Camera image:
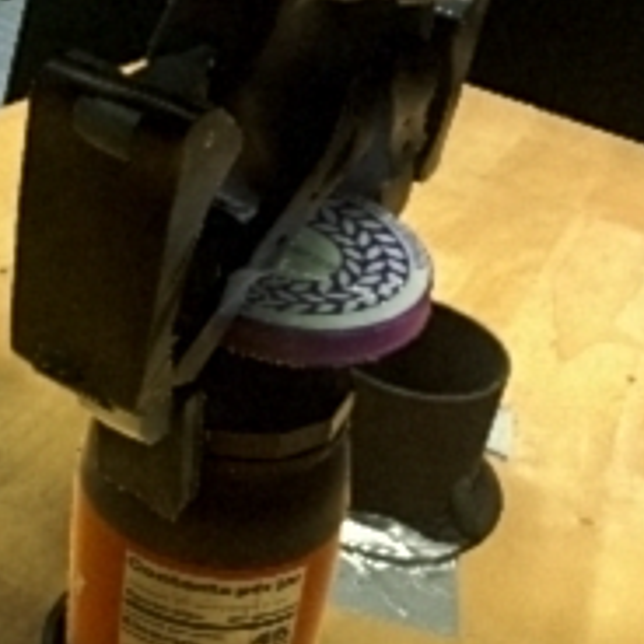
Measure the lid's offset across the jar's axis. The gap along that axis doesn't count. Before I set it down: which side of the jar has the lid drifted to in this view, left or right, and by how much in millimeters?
Right, 8.3 millimeters

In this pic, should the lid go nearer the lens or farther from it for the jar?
Farther

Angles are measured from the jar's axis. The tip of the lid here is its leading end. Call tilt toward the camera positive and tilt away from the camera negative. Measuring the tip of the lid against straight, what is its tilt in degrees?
-6°
